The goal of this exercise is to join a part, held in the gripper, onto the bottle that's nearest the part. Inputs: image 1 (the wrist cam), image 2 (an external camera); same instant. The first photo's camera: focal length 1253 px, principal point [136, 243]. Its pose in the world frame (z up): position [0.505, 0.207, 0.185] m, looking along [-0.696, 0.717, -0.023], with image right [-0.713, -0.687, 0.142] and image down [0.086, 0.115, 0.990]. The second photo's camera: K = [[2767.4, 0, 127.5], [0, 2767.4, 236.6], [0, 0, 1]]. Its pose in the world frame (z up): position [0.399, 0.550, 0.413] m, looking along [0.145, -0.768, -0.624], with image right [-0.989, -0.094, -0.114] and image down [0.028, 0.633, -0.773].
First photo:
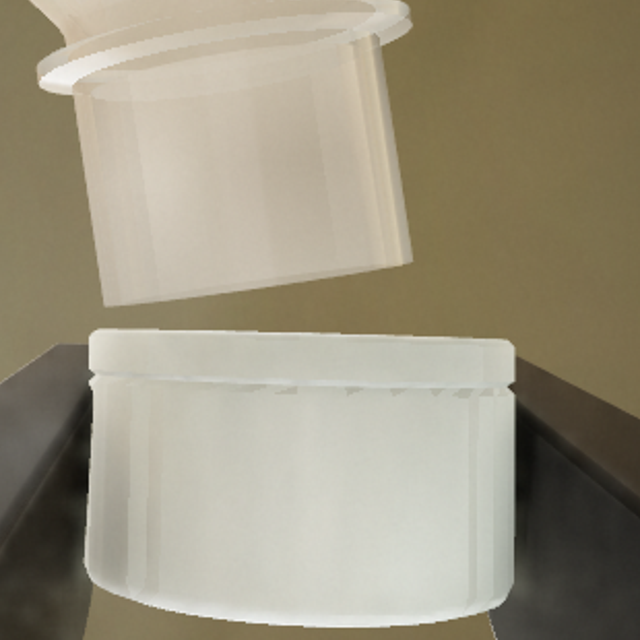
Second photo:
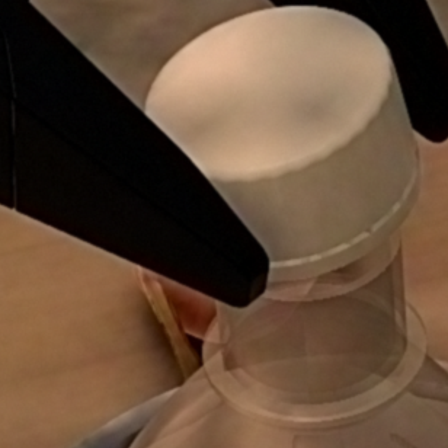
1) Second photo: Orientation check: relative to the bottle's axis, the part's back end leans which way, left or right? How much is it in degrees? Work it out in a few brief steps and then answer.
Leading end at [300, 194]
10 mm back along its center line: [282, 138]
If it were straight, that would be at [294, 132]
The difference has a component of 13.2 px left
At about 7.89 px/mm, that's 13.2 / 7.89 = 1.7 mm
Its back end leans asin(1.7 / 10) = 10° that way, so its leading end points right
=> left, 10°

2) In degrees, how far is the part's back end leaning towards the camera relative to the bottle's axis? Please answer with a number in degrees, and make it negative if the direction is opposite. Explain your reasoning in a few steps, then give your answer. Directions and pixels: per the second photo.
If it were straight, the part would be seen about 52° from end-on
It's seen about 49° from end-on
Its back end leans 52 - 49 = 3° towards the camera, so its leading end points away from the camera
=> 3

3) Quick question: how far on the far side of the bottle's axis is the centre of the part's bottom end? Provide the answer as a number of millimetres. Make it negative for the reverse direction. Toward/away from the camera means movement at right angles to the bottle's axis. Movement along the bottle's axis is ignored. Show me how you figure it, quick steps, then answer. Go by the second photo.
The second photo: leading end at [300, 194], bottle at [304, 238]
The first photo: leading end at [297, 335], bottle at [257, 284]
Let g be the gap along the axis, d the offset away from the second photo's camera, and s the offset to the right in the second photo
s ≈ 0.0 mm
In the second photo it looks 5.7 mm out along the axis: 0.78 g + 0.63 d = 5.7
In the first photo it looks 4.4 mm out along the axis: 1.0 g + 0.02 d - 0.02 s = 4.4
Solving: g = 4.3 mm, d = 3.7 mm
=> 3.7
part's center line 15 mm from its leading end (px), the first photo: [294, 530]
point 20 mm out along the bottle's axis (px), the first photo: [293, 532]
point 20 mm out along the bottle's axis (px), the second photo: [292, 114]
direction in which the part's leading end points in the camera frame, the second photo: [0.28, 0.71, 0.65]
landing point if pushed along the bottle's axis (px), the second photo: [303, 220]
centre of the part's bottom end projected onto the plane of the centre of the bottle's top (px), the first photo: [289, 280]
